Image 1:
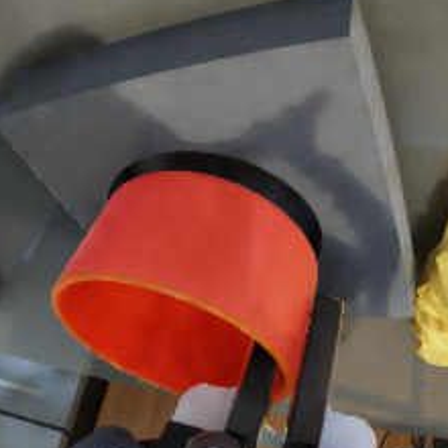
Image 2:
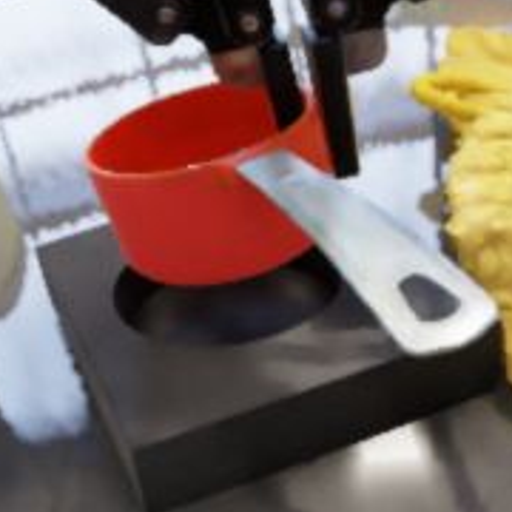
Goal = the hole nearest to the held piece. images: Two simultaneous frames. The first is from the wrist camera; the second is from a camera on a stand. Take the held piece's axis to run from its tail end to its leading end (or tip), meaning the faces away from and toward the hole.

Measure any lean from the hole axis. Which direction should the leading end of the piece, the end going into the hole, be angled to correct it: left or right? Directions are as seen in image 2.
left

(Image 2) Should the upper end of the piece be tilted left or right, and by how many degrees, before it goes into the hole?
Right, 6 degrees

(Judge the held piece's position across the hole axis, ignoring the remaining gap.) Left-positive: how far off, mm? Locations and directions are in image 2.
-3.0 mm

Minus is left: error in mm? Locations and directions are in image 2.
3.0 mm

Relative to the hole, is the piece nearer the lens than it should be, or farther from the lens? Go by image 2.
Farther

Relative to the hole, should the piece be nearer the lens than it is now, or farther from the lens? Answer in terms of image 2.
Nearer

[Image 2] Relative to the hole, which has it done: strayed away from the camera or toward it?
away

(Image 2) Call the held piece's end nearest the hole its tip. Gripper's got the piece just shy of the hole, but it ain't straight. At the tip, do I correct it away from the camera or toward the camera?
Away
